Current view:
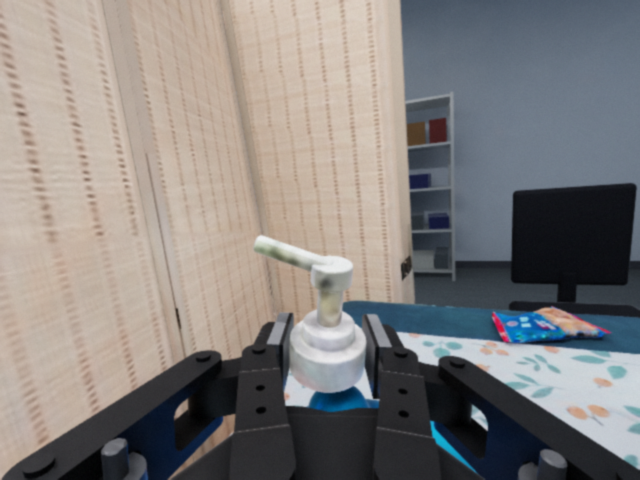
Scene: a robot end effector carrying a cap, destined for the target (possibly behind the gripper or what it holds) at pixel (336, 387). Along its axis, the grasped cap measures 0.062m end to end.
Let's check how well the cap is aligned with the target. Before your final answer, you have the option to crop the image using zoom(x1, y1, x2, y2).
zoom(260, 240, 440, 420)
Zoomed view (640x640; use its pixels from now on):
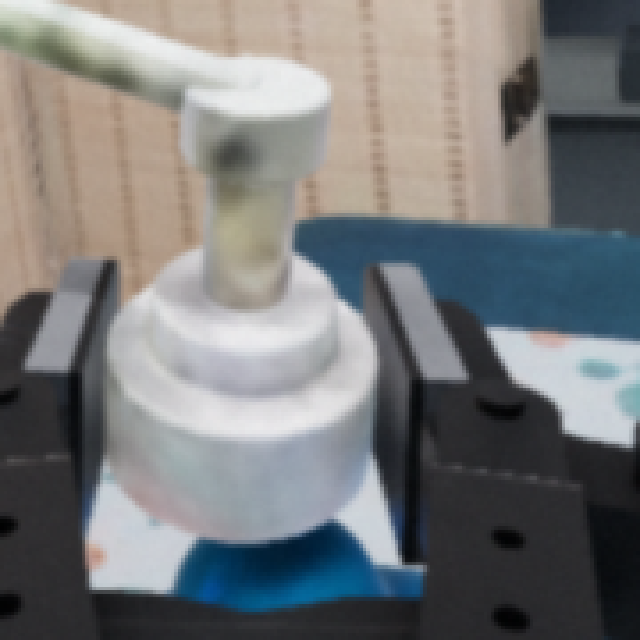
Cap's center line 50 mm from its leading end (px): (256, 105)
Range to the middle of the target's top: 16.3 cm
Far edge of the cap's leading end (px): (232, 358)
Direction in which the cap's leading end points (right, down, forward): [-0.04, 0.94, 0.32]
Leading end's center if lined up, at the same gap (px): (265, 464)
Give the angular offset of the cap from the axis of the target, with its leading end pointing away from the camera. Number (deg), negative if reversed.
9
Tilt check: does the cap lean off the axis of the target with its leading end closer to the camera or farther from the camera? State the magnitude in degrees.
Farther, 9°
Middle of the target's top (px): (270, 523)
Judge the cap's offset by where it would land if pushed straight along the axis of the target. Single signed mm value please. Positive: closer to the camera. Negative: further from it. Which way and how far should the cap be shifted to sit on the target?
5.8
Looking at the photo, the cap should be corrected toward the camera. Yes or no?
Yes
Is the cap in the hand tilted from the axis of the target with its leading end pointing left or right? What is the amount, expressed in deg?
Left, 7°
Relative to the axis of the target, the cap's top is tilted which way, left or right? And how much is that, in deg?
Right, 7°
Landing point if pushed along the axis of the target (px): (241, 498)
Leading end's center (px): (236, 442)
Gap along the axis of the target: 8.6 mm
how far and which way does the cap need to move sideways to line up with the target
3.6 mm right
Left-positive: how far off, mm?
3.6 mm
